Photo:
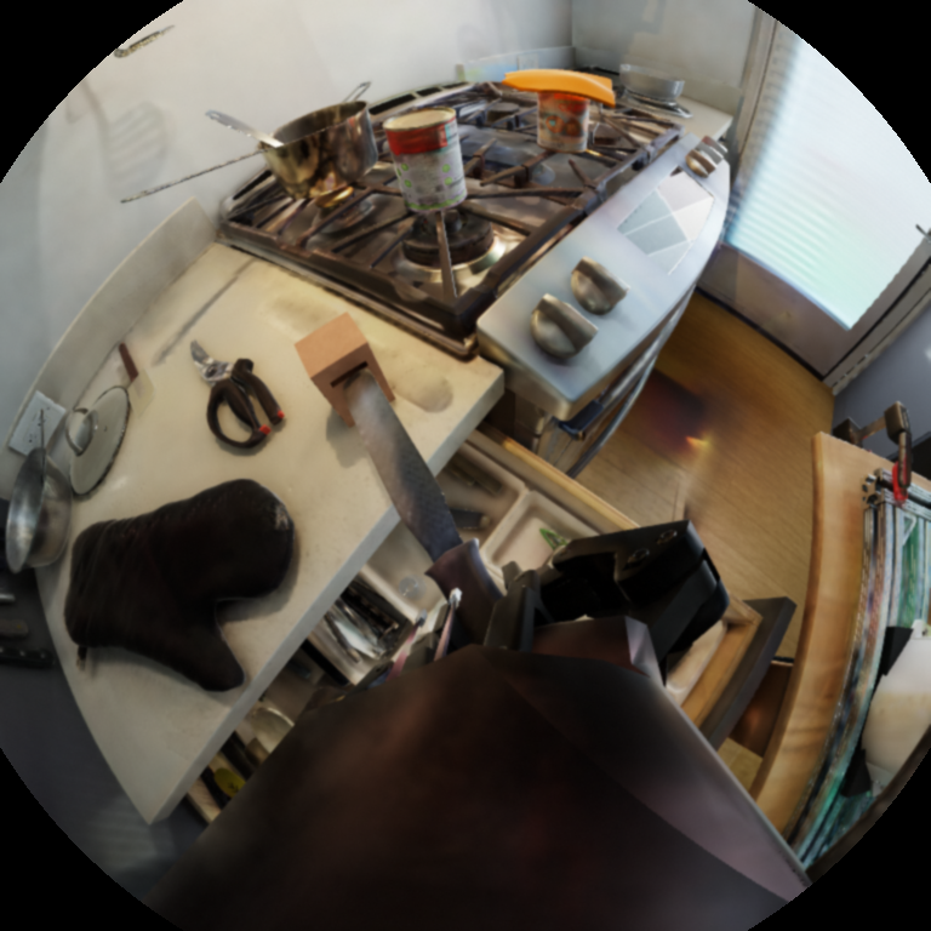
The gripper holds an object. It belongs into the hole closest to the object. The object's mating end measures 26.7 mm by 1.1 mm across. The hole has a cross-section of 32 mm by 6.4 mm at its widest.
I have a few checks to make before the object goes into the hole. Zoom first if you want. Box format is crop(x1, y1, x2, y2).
crop(290, 340, 450, 500)
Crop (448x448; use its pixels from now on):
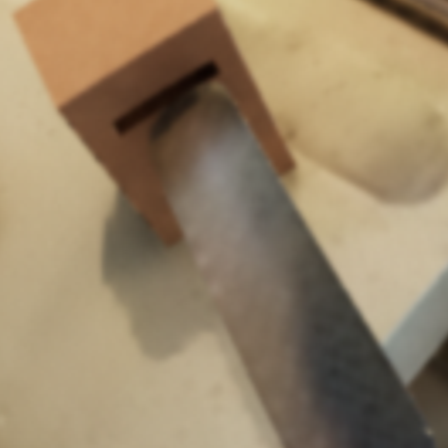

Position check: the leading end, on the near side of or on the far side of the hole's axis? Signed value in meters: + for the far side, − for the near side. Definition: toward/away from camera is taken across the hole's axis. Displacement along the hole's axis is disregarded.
0.0016

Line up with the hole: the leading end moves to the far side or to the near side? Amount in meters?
near side, 0.0016 m

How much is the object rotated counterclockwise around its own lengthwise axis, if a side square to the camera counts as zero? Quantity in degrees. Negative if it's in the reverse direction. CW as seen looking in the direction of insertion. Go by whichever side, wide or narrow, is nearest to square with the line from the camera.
16

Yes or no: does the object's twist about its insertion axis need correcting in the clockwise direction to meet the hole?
Yes

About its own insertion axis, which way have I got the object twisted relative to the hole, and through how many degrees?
Counterclockwise, through 13 degrees.

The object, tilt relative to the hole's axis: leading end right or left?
right

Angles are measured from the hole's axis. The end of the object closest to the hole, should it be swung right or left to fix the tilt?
It should be swung left.

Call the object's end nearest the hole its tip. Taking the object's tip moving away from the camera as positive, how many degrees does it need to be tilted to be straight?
-10°

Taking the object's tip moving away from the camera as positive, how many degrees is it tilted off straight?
10°

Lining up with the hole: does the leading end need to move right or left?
left

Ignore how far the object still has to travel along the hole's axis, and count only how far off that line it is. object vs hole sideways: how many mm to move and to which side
1.8 mm, left
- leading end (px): (175, 101)
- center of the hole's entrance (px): (165, 97)
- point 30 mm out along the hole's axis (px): (211, 174)
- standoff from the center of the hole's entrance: 0.0017 m
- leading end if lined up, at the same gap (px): (167, 101)
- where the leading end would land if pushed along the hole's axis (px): (173, 97)
